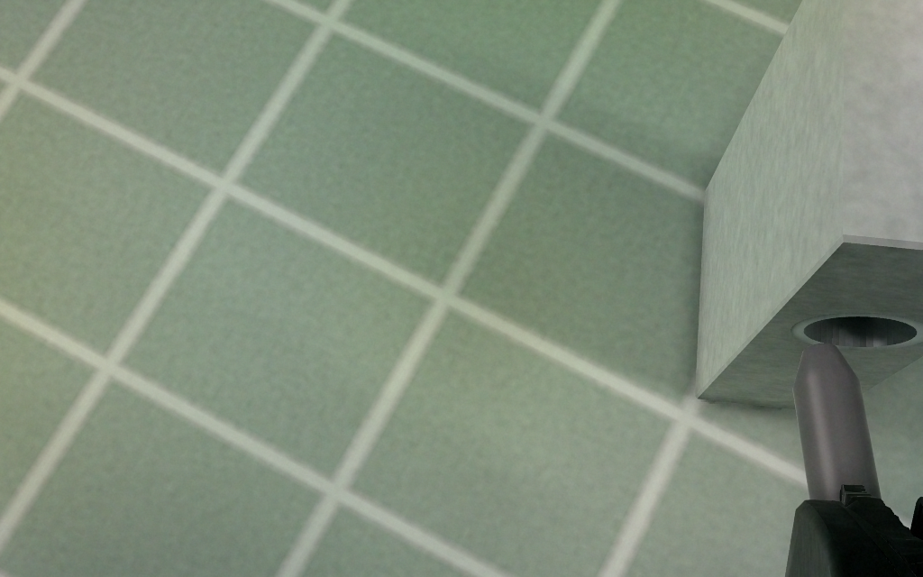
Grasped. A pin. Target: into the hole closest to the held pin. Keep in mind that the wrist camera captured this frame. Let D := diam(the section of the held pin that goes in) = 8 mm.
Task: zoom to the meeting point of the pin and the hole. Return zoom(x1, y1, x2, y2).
zoom(623, 200, 923, 500)
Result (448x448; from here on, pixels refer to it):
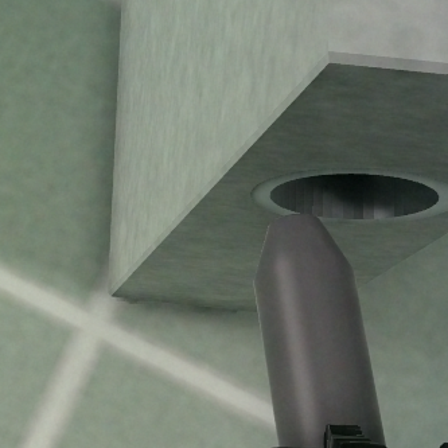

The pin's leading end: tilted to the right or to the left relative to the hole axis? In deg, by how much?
9 deg left

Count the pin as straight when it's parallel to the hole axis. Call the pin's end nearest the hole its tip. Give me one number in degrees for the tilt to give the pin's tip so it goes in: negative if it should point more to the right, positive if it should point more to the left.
-9°

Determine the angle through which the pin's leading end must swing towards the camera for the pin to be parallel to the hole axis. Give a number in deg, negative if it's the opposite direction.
5

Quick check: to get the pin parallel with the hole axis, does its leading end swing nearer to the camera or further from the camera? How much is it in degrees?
5 deg nearer

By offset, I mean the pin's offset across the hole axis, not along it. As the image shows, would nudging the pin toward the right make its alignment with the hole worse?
No

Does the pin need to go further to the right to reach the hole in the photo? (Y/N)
Y

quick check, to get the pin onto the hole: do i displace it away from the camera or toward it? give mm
away from the camera, 5.0 mm
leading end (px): [293, 221]
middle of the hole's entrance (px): [352, 197]
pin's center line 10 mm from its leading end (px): [313, 334]
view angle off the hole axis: 73 deg
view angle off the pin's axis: 70 deg
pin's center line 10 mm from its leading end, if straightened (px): [292, 337]
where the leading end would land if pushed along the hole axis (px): [294, 179]
